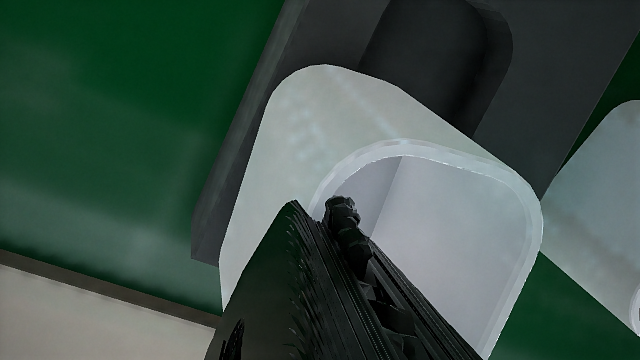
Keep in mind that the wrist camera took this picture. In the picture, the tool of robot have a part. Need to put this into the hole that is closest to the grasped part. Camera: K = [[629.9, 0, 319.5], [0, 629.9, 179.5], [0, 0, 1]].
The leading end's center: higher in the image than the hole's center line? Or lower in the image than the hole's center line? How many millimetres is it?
11.7 mm lower
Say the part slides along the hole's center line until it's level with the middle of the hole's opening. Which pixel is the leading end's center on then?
(305, 173)
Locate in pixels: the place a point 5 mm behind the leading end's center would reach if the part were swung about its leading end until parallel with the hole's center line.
(322, 207)
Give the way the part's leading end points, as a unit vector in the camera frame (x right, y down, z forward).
[-0.19, -0.35, 0.92]
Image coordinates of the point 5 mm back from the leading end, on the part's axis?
(322, 207)
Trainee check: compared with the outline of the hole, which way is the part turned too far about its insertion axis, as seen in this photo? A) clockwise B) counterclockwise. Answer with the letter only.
B
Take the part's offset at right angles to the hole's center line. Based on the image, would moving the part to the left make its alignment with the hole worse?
Yes
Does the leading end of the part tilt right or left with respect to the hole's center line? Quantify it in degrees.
0°
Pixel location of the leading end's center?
(317, 196)
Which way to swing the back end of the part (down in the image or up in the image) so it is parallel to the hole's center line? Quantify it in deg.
1° up
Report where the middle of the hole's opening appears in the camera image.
(414, 108)
